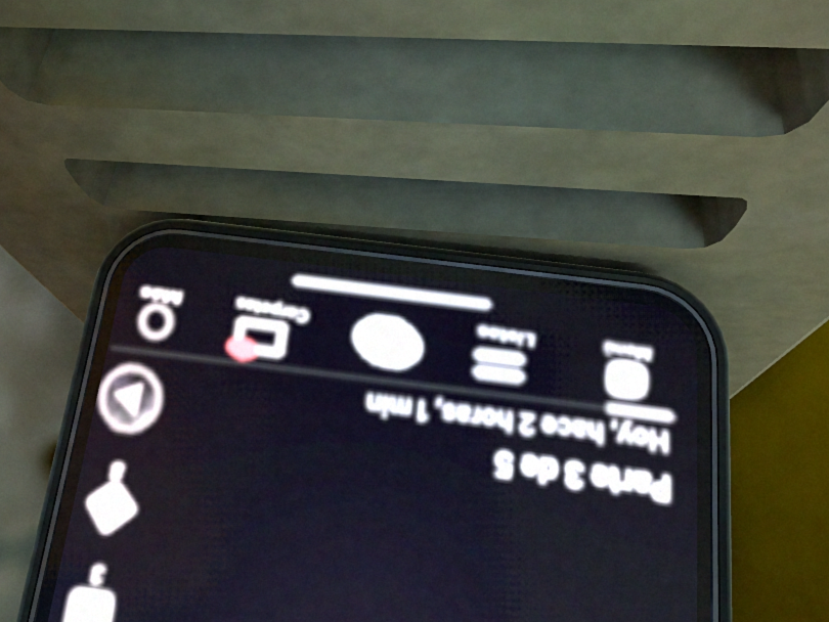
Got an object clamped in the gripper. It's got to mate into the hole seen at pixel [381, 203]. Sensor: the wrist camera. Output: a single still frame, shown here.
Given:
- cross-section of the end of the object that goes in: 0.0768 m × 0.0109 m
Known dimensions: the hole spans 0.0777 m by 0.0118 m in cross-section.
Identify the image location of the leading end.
(407, 250)
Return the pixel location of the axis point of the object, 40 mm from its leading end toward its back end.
(368, 585)
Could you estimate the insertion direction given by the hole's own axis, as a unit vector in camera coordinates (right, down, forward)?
[0.14, -0.88, 0.45]
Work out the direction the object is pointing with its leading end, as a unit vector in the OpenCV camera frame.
[0.14, -0.95, 0.27]
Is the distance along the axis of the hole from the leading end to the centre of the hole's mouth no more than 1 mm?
yes
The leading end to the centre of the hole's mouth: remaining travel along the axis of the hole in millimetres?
1 mm
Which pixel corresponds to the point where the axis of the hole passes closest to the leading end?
(380, 210)
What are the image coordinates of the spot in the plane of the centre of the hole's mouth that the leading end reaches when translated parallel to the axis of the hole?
(407, 244)
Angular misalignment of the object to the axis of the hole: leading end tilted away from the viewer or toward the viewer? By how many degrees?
toward, 11.1 deg
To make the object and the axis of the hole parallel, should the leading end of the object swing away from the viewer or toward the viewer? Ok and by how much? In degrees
away, 11.1 deg
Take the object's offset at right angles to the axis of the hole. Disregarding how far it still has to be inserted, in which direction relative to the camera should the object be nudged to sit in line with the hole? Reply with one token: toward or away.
toward
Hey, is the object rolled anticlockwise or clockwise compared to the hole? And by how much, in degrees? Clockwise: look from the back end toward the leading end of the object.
clockwise, 5.1 deg
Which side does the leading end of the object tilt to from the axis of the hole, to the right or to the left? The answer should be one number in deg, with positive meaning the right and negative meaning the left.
+0.2
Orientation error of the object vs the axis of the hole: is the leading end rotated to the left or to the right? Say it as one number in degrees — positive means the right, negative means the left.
+0.2
